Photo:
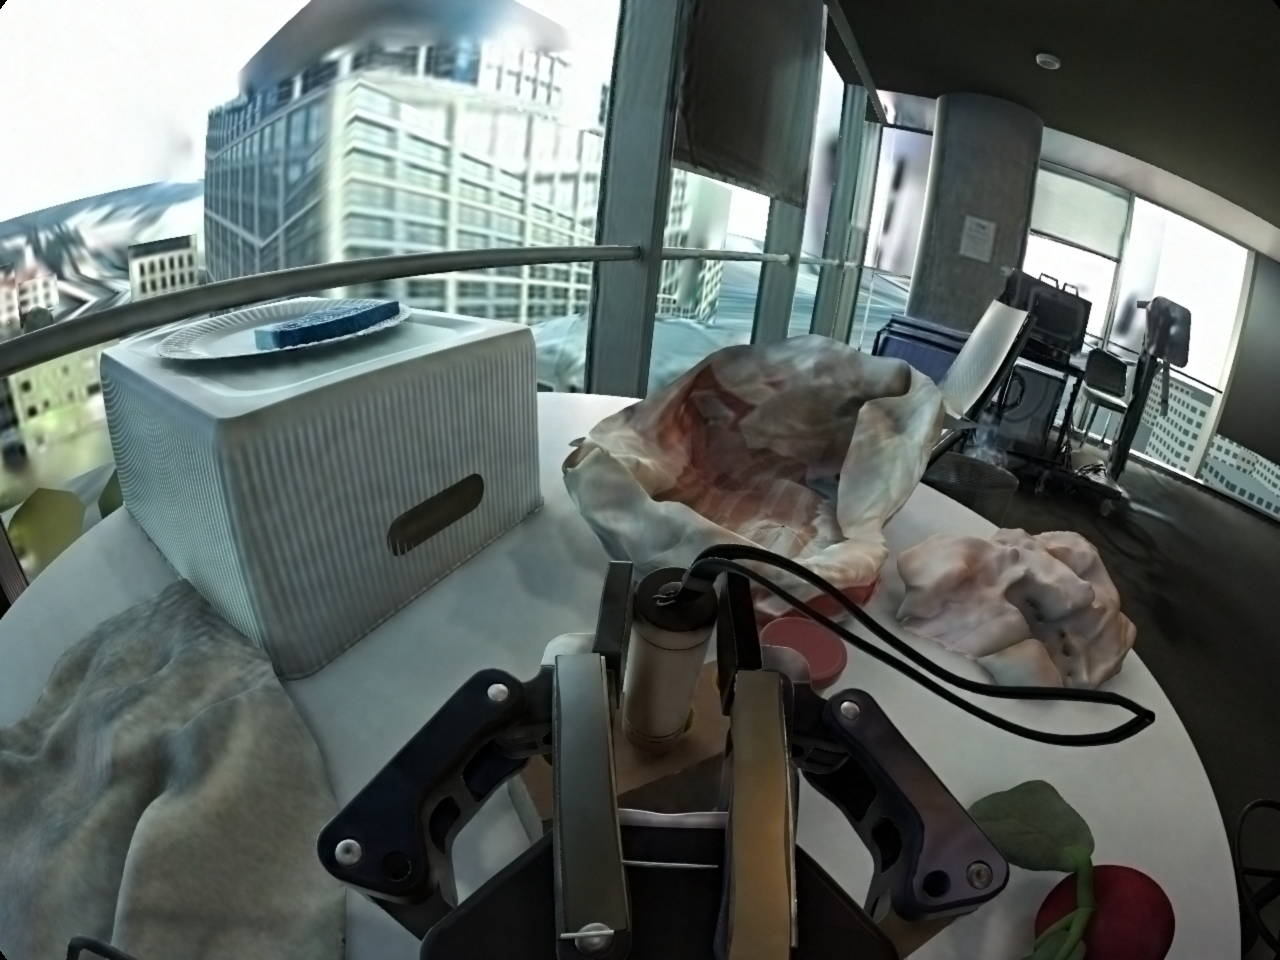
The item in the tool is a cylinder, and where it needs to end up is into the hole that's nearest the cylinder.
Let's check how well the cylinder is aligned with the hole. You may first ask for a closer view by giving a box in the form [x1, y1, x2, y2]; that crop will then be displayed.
[440, 530, 770, 860]
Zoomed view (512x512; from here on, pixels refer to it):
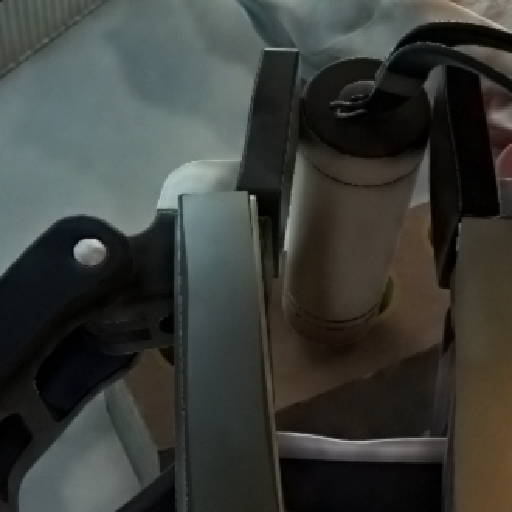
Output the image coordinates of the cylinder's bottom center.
[330, 304]
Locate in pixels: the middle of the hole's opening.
[347, 285]
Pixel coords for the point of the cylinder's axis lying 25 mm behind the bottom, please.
[338, 262]
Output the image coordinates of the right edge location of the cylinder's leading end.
[377, 313]
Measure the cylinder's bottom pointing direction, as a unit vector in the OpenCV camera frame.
[-0.06, 0.78, 0.63]
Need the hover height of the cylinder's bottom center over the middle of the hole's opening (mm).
5.4
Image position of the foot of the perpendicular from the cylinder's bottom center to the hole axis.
[350, 273]
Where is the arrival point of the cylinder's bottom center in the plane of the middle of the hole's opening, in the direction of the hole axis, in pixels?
[328, 316]
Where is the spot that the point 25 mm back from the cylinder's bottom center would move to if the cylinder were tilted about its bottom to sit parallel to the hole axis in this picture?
[342, 245]
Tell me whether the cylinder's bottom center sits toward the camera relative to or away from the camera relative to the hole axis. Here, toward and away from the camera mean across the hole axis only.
Toward
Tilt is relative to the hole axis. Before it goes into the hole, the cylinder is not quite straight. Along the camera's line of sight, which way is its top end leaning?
Toward the camera
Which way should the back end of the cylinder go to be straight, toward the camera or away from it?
Away from the camera, by 12°.
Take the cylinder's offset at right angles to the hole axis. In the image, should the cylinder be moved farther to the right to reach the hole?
Yes
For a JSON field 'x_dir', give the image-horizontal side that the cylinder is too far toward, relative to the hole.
left
